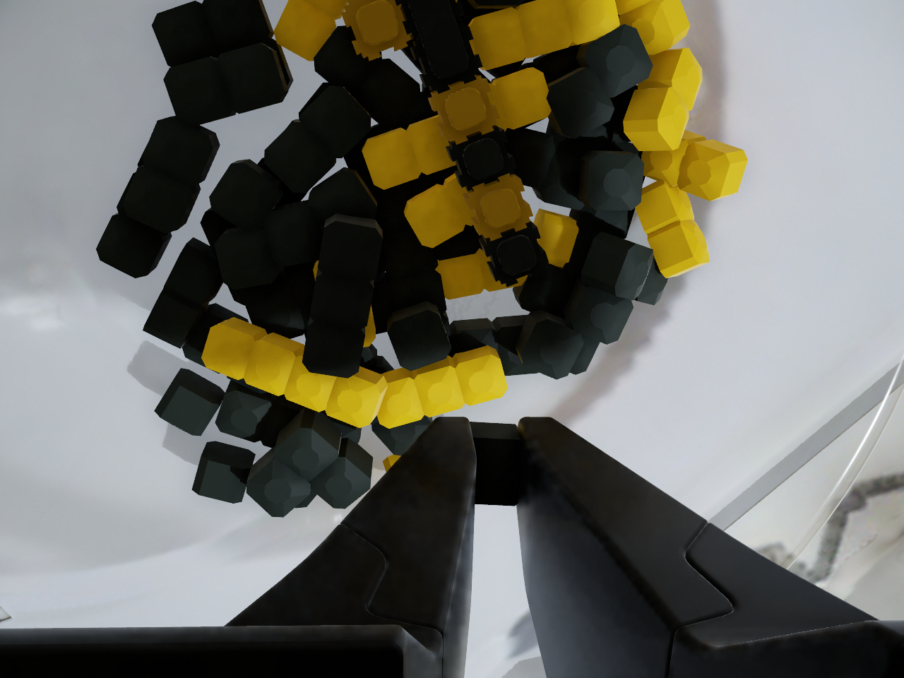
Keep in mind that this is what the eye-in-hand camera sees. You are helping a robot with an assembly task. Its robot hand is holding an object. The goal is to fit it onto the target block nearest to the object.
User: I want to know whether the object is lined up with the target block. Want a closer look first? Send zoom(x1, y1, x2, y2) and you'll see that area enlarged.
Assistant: zoom(360, 230, 690, 560)
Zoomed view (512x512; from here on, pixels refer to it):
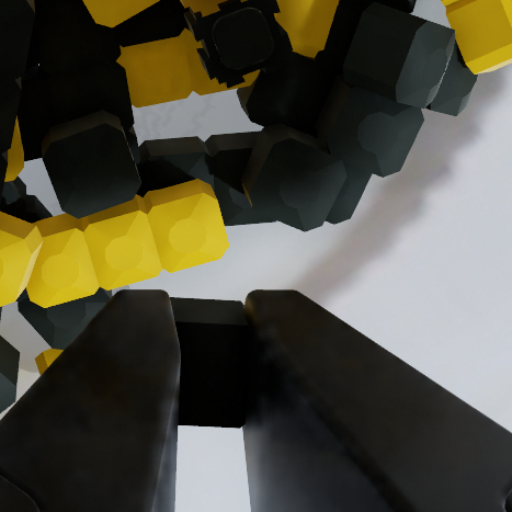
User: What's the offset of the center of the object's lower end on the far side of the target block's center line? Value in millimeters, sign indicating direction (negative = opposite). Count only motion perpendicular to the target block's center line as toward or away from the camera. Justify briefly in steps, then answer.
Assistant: Leading end at (201, 348), target block at (125, 253)
Gap along the axis ≈ 28.4 mm
Pushed straight on, it lands at (165, 237)
Its miss has a component of 4.6 px towards the camera
Scale that way ≈ 9.28 px/mm
Offset = 4.6 / 9.28 = 0.5 mm
Answer: -0.5
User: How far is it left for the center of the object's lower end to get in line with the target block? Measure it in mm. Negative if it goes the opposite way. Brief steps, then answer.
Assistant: Leading end at (201, 348), target block at (125, 253)
Gap along the axis ≈ 28.4 mm
Pushed straight on, it lands at (165, 237)
Its miss has a component of 43.3 px right
Scale that way ≈ 9.84 px/mm
Offset = 43.3 / 9.84 = 4.4 mm
Answer: +4.4
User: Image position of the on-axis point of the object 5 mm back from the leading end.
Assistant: (206, 369)
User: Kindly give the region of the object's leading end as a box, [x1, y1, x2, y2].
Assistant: [146, 296, 256, 399]
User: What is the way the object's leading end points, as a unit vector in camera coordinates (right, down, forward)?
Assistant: [-0.04, -0.21, 0.98]
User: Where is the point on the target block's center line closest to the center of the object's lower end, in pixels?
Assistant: (150, 367)
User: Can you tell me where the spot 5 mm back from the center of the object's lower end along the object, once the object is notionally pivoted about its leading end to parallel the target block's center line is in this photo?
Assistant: (209, 373)
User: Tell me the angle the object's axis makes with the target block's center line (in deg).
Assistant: 5 degrees
